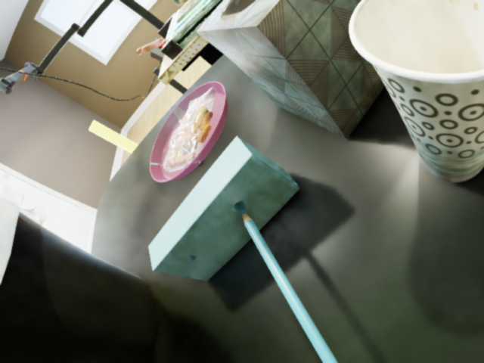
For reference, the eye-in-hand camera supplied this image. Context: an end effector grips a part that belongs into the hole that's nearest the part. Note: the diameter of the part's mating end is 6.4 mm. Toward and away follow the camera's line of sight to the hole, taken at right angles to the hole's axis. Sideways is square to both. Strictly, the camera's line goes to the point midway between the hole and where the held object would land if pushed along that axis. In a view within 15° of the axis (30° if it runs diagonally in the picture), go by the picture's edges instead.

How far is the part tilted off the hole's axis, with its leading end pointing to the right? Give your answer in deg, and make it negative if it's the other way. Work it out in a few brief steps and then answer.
Leading end at (241, 210)
50 mm back along its center line: (269, 258)
If it were straight, that would be at (269, 258)
The difference has a component of 0.1 px to the left
At about 1.49 px/mm, that's 0.1 / 1.49 = 0.1 mm
Its back end leans asin(0.1 / 50) = 0° that way
Answer: 0

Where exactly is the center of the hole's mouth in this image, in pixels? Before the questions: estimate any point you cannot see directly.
(239, 206)

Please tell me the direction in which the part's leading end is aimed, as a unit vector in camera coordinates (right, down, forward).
[-0.37, -0.58, 0.73]

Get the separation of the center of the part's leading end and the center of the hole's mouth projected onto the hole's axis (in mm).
2.5

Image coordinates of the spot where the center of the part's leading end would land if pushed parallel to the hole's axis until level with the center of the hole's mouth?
(240, 208)

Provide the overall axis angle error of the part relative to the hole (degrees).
0
